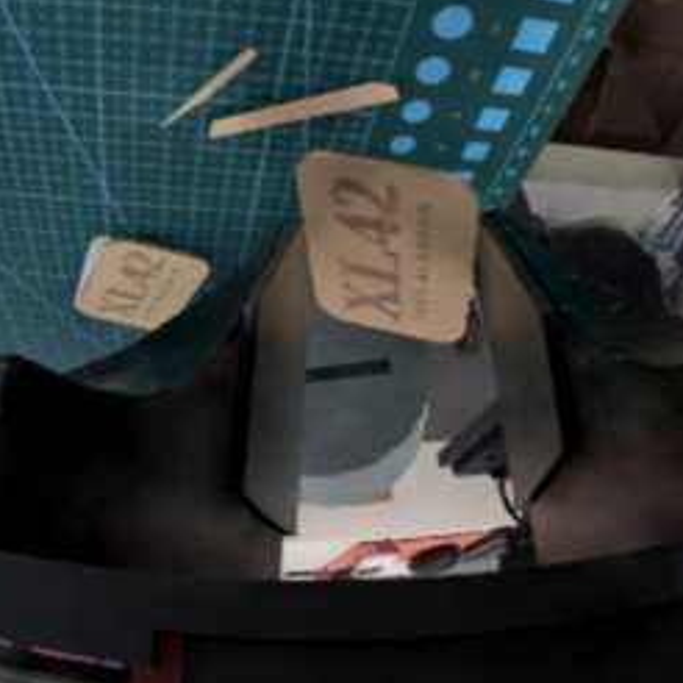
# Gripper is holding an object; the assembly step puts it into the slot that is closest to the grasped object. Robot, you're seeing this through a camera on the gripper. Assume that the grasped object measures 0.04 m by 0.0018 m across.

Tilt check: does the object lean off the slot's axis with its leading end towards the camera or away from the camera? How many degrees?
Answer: 7° towards

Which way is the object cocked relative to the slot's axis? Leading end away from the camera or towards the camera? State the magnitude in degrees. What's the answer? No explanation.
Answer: 7° towards

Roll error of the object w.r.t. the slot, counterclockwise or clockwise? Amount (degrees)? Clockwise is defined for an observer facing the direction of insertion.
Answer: 25° clockwise

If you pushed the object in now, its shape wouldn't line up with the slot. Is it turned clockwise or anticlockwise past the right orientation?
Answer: It's turned clockwise past it.

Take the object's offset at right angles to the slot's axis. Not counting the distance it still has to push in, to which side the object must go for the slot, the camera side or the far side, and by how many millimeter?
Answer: To the far side, 4.1 mm.

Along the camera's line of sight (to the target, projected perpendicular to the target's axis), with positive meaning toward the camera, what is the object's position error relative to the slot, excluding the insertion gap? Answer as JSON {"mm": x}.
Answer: {"mm": 4.1}

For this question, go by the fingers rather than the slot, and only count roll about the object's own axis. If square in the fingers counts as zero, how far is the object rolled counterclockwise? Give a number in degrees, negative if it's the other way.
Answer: -19

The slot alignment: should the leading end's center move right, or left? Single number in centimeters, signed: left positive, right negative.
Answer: 2.07

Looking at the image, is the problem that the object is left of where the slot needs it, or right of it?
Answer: It's right of it.

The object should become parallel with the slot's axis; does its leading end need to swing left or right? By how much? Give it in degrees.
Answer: 0°
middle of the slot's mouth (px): (322, 373)
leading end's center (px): (390, 328)
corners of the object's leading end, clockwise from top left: (331, 311), (452, 339), (450, 344), (329, 316)
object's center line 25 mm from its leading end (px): (388, 270)
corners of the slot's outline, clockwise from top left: (254, 373), (389, 358), (392, 372), (255, 387)
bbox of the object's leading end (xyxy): [329, 311, 452, 344]
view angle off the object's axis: 34°
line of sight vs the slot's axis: 24°
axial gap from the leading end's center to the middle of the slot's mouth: 3.48 cm
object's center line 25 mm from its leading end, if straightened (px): (390, 279)
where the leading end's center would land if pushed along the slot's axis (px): (389, 378)
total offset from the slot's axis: 2.11 cm
